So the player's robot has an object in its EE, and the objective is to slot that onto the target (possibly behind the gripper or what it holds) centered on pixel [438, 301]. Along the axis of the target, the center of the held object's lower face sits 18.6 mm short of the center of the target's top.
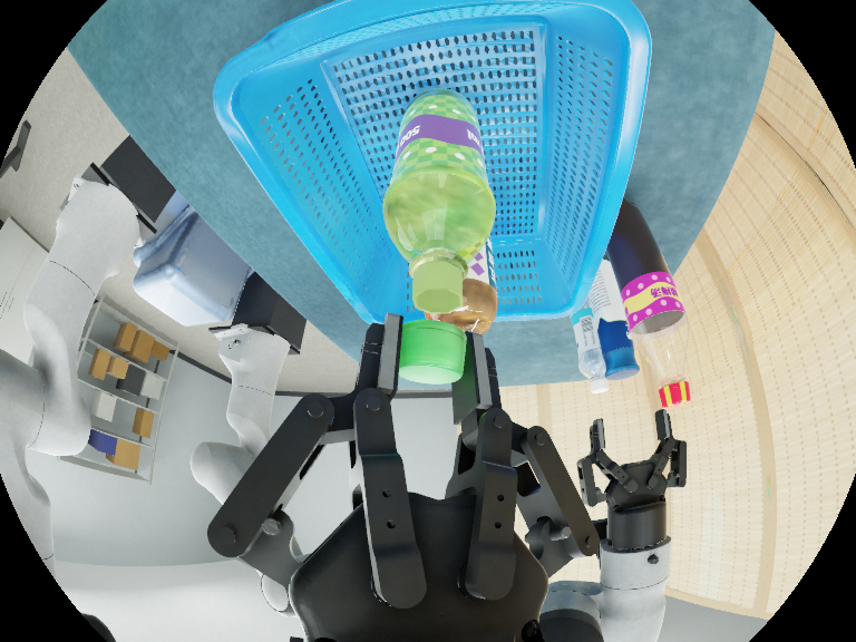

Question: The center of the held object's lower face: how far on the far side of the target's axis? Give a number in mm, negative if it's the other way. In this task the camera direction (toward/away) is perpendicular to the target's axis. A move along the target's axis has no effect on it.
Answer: -2
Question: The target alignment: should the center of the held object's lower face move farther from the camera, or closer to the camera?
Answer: farther
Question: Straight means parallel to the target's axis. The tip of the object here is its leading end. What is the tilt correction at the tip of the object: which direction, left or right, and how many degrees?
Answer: Left, 3°
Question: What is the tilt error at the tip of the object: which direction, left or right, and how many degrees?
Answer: Right, 3°
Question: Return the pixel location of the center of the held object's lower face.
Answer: (431, 335)
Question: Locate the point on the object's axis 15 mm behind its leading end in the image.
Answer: (428, 367)
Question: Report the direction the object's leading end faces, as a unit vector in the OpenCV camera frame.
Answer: [0.10, -0.89, 0.45]
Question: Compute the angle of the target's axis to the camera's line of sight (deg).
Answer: 59°
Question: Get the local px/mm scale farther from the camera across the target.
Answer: 1.1
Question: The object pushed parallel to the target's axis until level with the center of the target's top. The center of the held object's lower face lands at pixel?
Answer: (432, 299)
